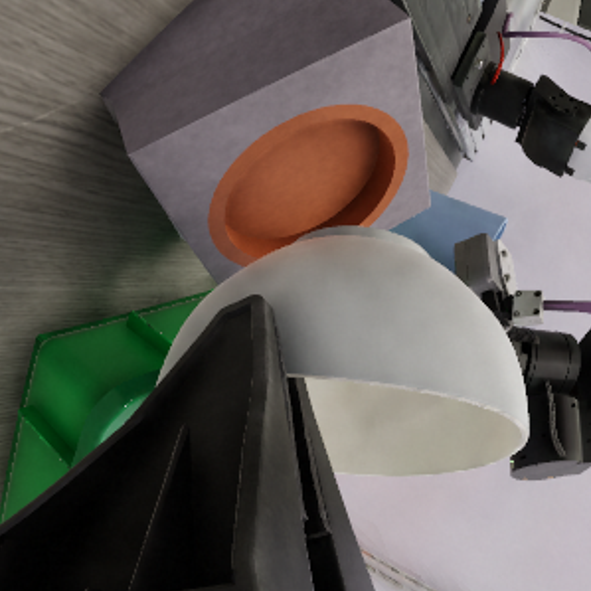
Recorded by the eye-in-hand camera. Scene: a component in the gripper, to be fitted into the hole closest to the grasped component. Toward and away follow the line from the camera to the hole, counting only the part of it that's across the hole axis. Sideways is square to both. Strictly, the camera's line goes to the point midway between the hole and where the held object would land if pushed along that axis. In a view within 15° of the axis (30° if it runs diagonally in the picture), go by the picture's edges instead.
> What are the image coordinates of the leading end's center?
[359, 267]

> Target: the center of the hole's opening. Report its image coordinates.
[314, 195]

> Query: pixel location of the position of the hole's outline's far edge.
[341, 238]

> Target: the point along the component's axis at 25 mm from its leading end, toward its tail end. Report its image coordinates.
[352, 327]

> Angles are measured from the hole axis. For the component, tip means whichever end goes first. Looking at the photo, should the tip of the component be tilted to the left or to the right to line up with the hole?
To the left.

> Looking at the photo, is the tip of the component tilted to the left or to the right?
To the right.

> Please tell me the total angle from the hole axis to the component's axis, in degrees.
34°

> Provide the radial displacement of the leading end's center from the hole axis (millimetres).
0.1 mm
